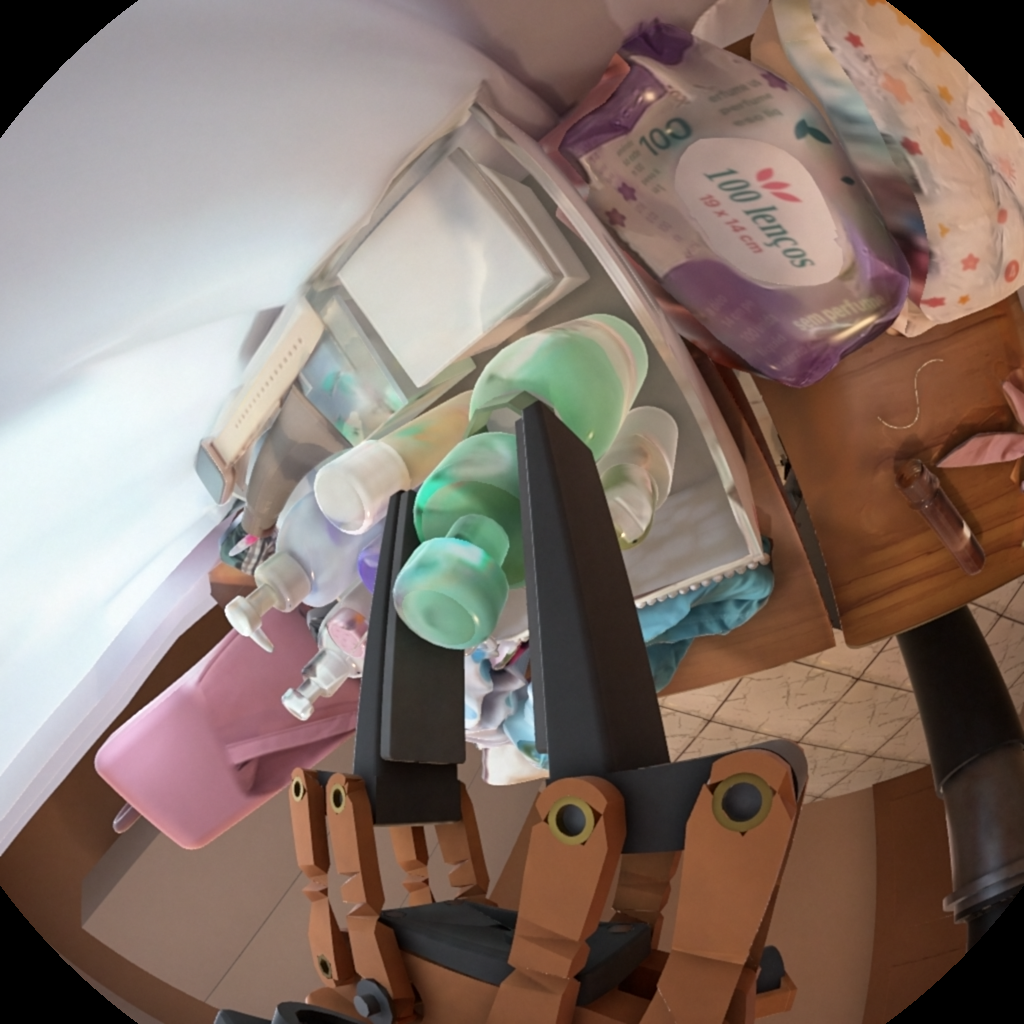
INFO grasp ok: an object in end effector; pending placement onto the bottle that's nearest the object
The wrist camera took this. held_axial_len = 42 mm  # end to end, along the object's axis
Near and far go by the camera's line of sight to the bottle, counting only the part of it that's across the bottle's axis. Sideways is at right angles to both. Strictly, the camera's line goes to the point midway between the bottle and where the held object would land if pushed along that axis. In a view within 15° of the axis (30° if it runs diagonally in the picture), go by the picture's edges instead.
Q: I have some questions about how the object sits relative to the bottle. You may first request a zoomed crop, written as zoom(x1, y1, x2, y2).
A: zoom(360, 360, 680, 680)
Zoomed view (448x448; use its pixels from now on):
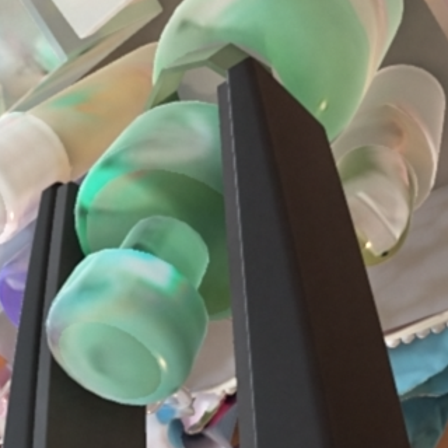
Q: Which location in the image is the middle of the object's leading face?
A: [201, 188]
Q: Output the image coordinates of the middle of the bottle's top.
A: [202, 121]
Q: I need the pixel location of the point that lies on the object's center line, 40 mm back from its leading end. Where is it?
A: [115, 350]
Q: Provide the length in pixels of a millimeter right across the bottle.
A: 4.7
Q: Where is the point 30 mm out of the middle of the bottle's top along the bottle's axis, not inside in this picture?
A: [134, 183]
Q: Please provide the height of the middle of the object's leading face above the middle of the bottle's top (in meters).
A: 0.025 m
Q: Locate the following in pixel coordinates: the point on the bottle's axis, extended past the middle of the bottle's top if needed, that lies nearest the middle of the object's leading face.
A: [148, 171]
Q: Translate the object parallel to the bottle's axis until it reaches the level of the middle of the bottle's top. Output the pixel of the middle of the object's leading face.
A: [248, 135]
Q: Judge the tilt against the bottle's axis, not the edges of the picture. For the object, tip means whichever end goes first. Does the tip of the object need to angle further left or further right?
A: Further right
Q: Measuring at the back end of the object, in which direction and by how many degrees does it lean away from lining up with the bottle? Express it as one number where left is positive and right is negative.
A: -7°
